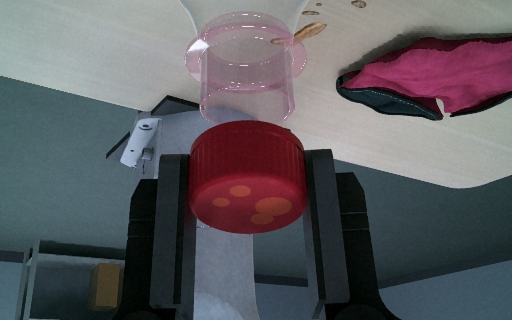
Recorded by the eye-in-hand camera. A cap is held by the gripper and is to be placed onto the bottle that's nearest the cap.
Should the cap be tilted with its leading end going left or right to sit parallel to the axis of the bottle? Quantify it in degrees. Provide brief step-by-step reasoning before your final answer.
Leading end at [247, 155]
10 mm back along its center line: [247, 188]
If it were straight, that would be at [247, 192]
The difference has a component of 0.1 px left
At about 4.02 px/mm, that's 0.1 / 4.02 = 0.0 mm
Its tail end leans asin(0.0 / 10) = 0° that way
Answer: 0 degrees

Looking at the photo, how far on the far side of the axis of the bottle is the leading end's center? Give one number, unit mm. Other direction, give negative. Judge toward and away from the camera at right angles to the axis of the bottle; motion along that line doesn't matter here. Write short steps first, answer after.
Leading end at [247, 155], bottle at [247, 110]
Gap along the axis ≈ 11.4 mm
Pushed straight on, it lands at [247, 116]
Its miss has a component of 5.8 px away from the camera
Scale that way ≈ 1.75 px/mm
Offset = 5.8 / 1.75 = 3.3 mm
Answer: 3.3

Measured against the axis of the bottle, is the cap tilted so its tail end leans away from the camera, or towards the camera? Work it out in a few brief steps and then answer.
Leading end at [247, 155]
10 mm back along its center line: [247, 188]
If it were straight, that would be at [247, 192]
The difference has a component of 2.9 px towards the camera
At about 1.33 px/mm, that's 2.9 / 1.33 = 2.2 mm
Its tail end leans asin(2.2 / 10) = 13° that way, so its leading end points away from the camera
Answer: towards

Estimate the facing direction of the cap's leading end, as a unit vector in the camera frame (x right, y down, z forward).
[-0.01, -0.82, 0.57]

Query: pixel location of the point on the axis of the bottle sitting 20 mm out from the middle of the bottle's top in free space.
[247, 182]
